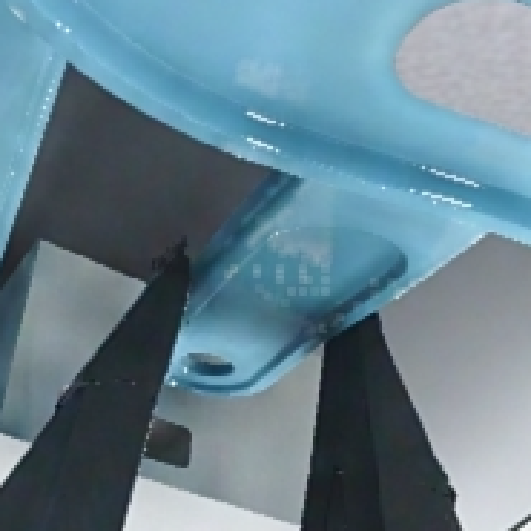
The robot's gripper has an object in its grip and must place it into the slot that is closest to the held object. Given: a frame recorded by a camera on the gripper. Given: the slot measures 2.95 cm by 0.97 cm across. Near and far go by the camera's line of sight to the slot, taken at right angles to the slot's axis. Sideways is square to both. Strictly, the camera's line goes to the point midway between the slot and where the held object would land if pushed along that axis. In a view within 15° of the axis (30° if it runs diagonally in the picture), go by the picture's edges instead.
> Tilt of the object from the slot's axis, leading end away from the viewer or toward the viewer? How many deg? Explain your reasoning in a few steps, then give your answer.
If it were straight, the object would be seen about 43° from end-on
It's seen about 24° from end-on
Its tail end leans 43 - 24 = 19° toward the viewer, so its leading end points away from the viewer
Answer: Away, 19°
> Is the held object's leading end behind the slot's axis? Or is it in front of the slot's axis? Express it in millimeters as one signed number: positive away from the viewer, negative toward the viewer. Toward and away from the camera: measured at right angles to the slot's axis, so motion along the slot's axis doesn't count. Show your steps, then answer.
Leading end at [185, 377], slot at [126, 428]
Gap along the axis ≈ 2.2 mm
Pushed straight in, it lands at [180, 382]
Its miss has a component of 71.3 px away from the viewer
Scale that way ≈ 3.87 px/mm
Offset = 71.3 / 3.87 = 18.4 mm
Answer: 18.4
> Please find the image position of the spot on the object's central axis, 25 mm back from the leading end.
[228, 339]
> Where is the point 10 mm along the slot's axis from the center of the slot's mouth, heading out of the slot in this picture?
[151, 407]
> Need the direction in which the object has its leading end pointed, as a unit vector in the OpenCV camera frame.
[-0.35, 0.37, 0.86]
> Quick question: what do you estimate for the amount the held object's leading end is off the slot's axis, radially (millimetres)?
18.4 mm
